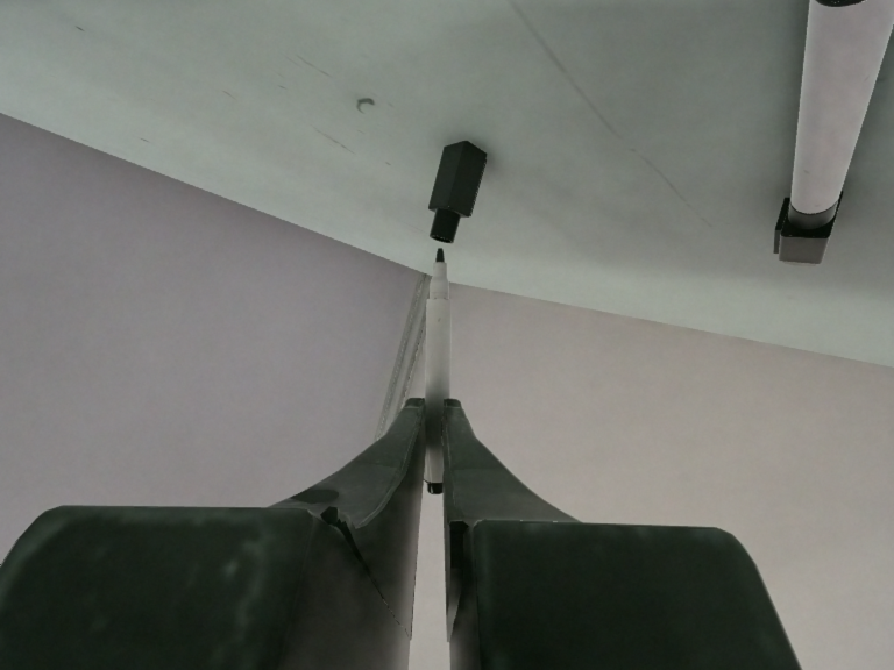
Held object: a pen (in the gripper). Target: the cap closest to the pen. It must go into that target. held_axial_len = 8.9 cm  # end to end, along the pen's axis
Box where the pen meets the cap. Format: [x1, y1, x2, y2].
[380, 220, 500, 340]
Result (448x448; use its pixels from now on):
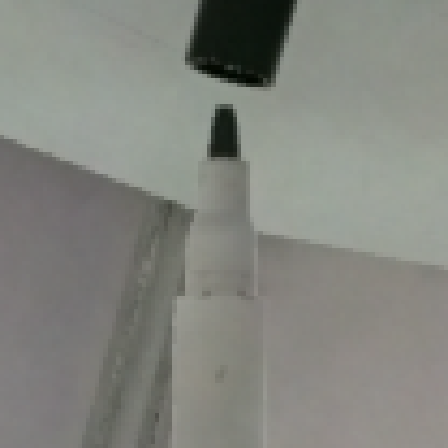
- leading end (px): [225, 105]
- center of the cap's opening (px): [228, 74]
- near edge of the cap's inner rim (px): [230, 67]
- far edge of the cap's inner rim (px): [226, 81]
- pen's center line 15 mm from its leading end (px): [222, 263]
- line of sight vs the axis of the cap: 80 deg
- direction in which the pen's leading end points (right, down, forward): [0.02, -1.00, -0.06]
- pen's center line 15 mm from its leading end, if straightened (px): [184, 257]
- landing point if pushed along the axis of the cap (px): [234, 71]
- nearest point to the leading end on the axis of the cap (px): [219, 108]
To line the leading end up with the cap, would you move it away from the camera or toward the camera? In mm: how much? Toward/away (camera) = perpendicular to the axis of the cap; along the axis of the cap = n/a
Hard to tell from this view: somewhere between 2 mm toward and 8 mm away. I'd look again from closer, or from another side.
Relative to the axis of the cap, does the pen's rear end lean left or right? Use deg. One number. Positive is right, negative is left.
14
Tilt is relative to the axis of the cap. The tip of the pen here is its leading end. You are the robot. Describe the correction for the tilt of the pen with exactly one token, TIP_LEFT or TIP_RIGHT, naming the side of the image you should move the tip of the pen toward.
TIP_RIGHT
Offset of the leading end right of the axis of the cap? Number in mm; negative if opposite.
0
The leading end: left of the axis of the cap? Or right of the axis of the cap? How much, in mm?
0 mm
